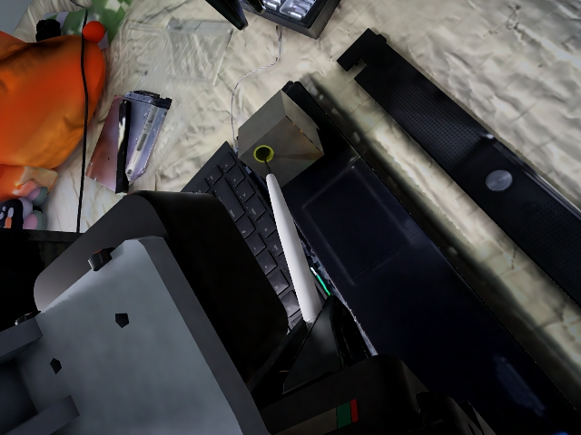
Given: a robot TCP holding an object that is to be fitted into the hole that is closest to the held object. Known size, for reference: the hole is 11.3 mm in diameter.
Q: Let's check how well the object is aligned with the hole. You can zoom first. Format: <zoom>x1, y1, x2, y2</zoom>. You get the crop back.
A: <zoom>200, 100, 300, 200</zoom>
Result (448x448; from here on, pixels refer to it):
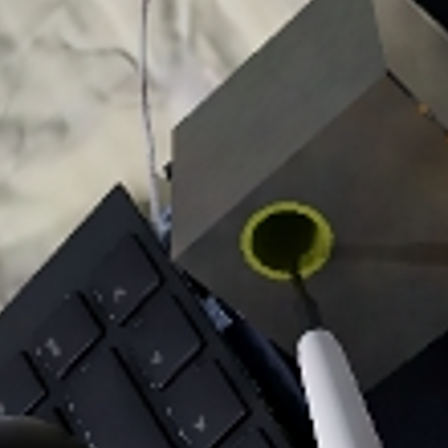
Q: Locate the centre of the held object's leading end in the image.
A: (289, 257)
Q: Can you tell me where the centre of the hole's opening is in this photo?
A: (287, 242)
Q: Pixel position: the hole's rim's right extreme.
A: (323, 239)
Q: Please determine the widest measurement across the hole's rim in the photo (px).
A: 72 px
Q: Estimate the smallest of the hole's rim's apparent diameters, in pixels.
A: 62 px
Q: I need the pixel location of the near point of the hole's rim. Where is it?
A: (284, 210)
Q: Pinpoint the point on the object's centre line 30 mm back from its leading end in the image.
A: (332, 394)
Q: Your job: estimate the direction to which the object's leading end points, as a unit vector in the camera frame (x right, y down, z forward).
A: [-0.25, -0.76, 0.59]
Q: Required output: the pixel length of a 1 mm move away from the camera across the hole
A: 5.6
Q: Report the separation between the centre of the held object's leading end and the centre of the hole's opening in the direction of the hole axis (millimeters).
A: 2 mm
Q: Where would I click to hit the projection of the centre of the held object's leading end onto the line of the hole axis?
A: (287, 247)
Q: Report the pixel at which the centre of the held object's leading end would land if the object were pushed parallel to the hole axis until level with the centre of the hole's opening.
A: (289, 251)
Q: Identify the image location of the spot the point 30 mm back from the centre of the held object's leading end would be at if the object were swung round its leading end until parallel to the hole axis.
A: (300, 374)
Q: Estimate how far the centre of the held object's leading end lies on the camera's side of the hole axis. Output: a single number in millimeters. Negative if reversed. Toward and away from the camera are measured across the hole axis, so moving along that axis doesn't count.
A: -2
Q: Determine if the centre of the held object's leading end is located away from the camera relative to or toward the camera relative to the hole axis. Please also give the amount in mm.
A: Away, 2 mm
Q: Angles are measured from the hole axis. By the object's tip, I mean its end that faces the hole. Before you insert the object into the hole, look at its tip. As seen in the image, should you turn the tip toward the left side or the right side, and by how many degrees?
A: The right side, 8 degrees
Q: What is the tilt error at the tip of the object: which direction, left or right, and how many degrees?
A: Left, 8°
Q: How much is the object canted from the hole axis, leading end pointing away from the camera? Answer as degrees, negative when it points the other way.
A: -9
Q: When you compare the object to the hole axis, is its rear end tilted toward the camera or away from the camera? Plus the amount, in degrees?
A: Away, 9 degrees
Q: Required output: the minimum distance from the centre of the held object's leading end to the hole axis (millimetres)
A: 2 mm
